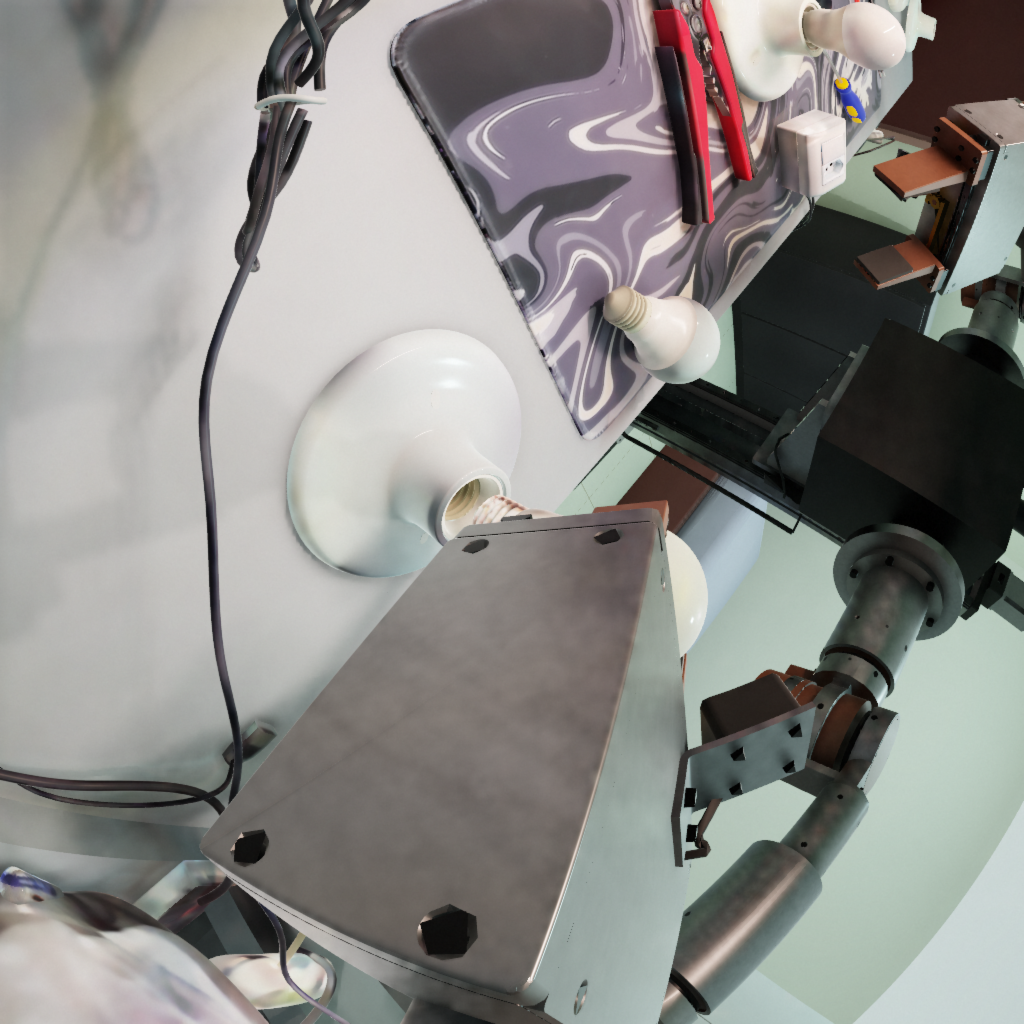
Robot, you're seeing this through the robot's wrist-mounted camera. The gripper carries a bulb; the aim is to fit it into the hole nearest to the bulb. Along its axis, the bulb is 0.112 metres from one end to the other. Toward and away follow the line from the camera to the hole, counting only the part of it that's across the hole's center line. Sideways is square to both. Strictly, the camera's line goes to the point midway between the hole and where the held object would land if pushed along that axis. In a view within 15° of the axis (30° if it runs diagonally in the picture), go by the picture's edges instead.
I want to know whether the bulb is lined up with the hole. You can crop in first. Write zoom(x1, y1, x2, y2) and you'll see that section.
zoom(410, 470, 530, 590)
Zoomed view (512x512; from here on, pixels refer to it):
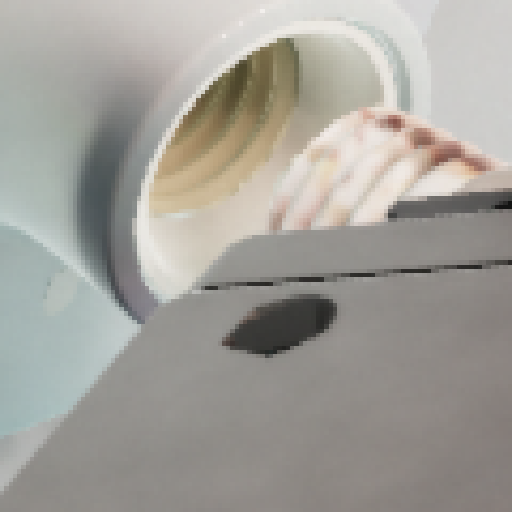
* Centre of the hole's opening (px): [278, 173]
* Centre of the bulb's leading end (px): [295, 186]
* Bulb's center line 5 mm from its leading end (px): [327, 205]
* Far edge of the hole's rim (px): [357, 235]
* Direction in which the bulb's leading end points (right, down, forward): [-0.74, -0.40, 0.55]
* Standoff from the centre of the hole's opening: 2.8 mm
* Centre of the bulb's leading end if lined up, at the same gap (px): [294, 185]
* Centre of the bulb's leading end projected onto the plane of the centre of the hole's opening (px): [279, 174]
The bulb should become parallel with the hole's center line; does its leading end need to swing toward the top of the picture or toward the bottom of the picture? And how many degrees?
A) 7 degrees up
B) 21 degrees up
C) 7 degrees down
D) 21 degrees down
A
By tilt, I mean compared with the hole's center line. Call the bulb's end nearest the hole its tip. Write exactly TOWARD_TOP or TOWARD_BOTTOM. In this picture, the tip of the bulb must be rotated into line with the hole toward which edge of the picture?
TOWARD_TOP
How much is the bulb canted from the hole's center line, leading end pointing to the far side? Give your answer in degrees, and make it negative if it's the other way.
-1
